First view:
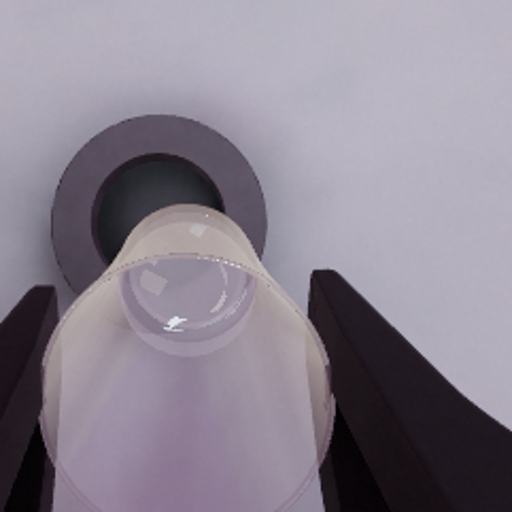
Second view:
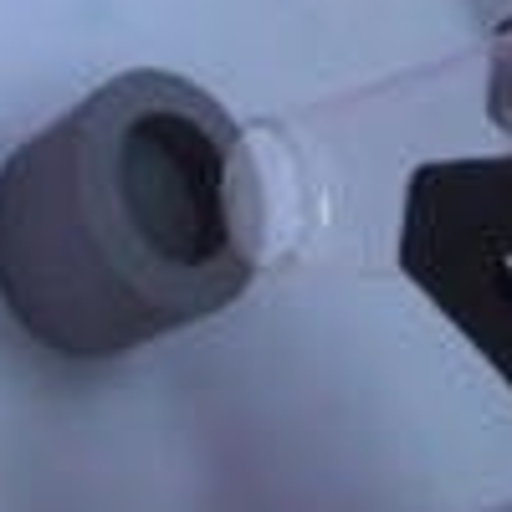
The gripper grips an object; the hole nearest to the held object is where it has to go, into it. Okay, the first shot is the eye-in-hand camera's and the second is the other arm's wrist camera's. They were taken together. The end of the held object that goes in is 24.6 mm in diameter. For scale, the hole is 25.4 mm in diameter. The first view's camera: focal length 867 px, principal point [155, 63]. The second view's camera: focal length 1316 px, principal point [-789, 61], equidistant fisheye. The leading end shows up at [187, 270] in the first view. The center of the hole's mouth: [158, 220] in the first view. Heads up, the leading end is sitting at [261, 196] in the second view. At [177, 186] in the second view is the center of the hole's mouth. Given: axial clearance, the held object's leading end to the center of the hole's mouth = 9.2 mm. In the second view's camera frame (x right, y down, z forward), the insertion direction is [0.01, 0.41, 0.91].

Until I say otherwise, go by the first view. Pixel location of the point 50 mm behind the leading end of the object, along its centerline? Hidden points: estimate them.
[183, 385]

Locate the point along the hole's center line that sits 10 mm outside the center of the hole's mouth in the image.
[155, 215]

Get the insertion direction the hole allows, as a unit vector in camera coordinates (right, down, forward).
[0.05, 0.25, 0.97]

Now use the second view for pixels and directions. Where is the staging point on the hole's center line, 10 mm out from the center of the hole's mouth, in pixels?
[215, 163]

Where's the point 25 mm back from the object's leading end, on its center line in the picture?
[388, 178]

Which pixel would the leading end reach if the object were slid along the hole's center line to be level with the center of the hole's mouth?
[226, 216]

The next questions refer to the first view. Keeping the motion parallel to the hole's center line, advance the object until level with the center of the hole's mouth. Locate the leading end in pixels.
[188, 271]

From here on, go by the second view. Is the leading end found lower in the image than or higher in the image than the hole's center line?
lower

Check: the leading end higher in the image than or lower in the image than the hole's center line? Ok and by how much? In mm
lower, 8.0 mm

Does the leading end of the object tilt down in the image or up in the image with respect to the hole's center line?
up

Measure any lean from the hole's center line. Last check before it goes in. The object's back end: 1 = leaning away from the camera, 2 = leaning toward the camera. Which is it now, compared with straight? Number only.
1

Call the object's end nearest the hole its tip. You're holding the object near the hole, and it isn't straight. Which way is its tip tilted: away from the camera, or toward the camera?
toward

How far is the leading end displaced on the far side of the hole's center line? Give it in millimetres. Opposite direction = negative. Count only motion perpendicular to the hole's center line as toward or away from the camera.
7.4

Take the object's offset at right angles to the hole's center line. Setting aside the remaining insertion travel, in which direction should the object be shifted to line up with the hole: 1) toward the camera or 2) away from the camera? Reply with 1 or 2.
1

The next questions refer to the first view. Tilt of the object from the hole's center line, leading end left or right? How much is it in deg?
0 deg

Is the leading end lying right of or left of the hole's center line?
right
